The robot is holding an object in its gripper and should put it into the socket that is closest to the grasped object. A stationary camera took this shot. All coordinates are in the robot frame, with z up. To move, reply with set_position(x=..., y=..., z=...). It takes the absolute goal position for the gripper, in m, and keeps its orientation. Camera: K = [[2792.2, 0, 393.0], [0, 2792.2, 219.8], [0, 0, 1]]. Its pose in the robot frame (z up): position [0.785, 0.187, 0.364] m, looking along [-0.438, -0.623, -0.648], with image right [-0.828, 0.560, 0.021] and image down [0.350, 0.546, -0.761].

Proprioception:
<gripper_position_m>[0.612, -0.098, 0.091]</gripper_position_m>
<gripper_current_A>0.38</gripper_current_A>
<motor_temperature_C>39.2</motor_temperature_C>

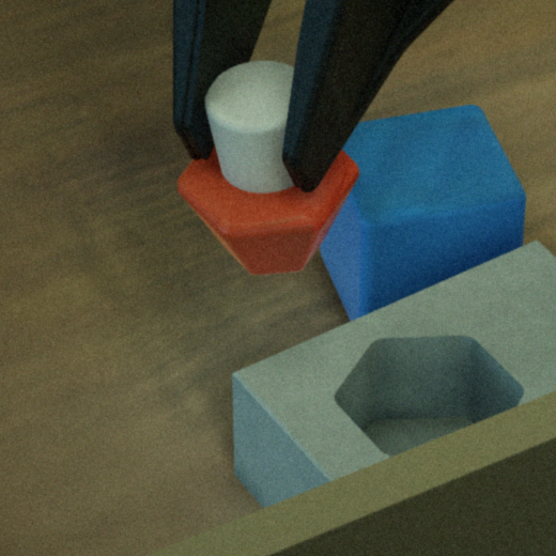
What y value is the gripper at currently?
-0.098 m
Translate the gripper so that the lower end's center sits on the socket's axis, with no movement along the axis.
set_position(x=0.595, y=-0.077, z=0.091)
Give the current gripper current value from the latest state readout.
0.38 A
